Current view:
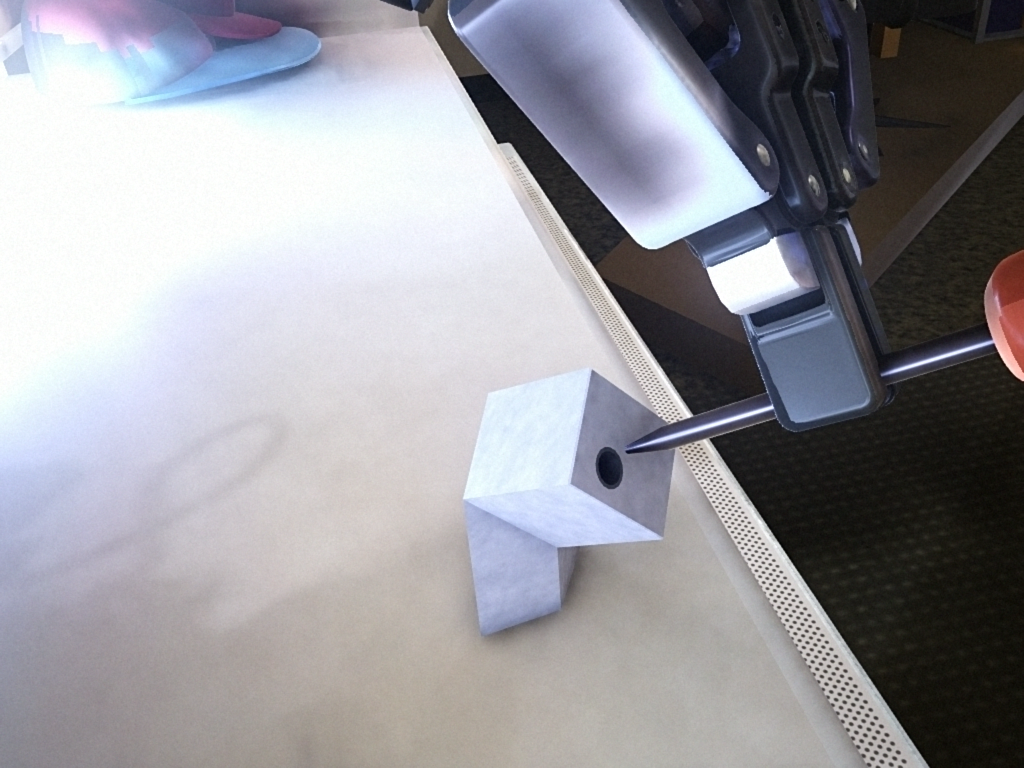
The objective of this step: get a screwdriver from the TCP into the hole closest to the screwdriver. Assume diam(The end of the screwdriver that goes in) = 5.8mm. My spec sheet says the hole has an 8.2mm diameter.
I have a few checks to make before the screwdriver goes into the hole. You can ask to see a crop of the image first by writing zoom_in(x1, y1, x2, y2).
zoom_in(580, 360, 730, 510)
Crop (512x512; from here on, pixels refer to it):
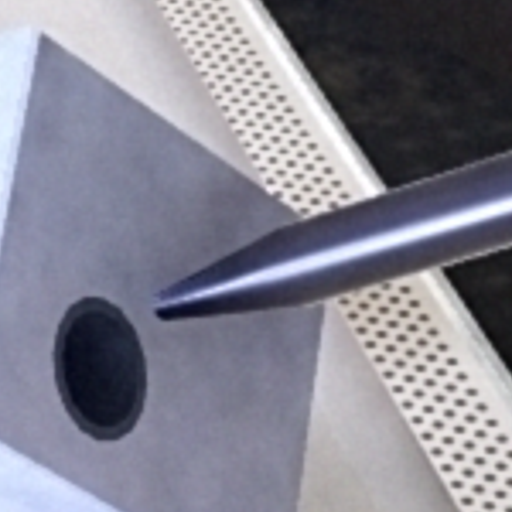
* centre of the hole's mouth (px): (100, 368)
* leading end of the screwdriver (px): (161, 307)
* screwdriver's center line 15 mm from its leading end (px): (331, 255)
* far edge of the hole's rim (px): (137, 362)
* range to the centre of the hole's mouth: 22.2 cm
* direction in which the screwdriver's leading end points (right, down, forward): [-0.69, 0.29, 0.66]
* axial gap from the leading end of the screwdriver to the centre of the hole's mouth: 1.4 mm
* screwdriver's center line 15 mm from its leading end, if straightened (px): (334, 278)
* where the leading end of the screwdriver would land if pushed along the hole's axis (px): (146, 310)

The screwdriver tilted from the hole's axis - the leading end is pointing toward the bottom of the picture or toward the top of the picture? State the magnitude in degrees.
6 degrees down

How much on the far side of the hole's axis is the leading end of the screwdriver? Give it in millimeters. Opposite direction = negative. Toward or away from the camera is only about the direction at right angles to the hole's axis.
6.2

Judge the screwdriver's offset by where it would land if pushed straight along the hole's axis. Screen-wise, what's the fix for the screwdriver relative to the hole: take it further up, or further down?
Take it further down on the screen.

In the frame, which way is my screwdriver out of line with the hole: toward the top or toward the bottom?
top
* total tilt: 6 degrees
